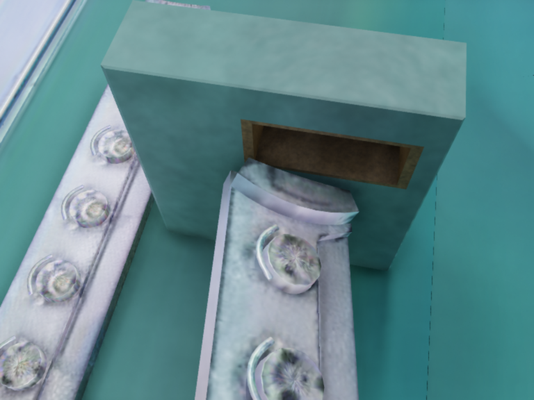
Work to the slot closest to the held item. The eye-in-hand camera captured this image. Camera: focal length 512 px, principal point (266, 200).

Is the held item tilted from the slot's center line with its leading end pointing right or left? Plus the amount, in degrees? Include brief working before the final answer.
Leading end at (290, 188)
50 mm back along its center line: (287, 345)
If it were straight, that would be at (255, 353)
The difference has a component of 30.1 px right
At about 4.07 px/mm, that's 30.1 / 4.07 = 7.4 mm
Its rear end leans asin(7.4 / 50) = 9° that way, so its leading end points left
Final answer: 9 degrees left
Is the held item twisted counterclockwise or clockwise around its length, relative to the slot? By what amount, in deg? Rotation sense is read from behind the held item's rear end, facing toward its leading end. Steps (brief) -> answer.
Across its leading end, its midline runs from (231, 169) to (346, 205)
Matched to the slot, that would run from (227, 185) to (354, 190)
So it's rolled about 23° clockwise
Final answer: 23 degrees clockwise
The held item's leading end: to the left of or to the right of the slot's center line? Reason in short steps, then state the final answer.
Leading end at (290, 188), slot at (327, 155)
Gap along the axis ≈ 5.5 mm
Pushed straight in, it lands at (293, 173)
Its miss has a component of 29.2 px left
Scale that way ≈ 3.39 px/mm
Offset = 29.2 / 3.39 = 8.6 mm
Final answer: Left
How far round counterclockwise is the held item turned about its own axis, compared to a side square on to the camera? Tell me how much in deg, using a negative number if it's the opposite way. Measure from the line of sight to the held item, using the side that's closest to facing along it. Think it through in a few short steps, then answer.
Across its leading end, its midline runs from (231, 169) to (346, 205)
Square to the camera, that would run from (227, 187) to (354, 189)
So it's rolled about 24° clockwise
Final answer: -24
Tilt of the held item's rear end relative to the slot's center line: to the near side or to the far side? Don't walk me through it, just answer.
Near side
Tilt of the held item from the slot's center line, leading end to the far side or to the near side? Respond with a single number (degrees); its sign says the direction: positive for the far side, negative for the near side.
10
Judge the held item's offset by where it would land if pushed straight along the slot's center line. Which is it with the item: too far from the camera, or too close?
Too far from the camera, 12.2 mm.
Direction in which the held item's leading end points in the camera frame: [0.04, -0.77, 0.64]
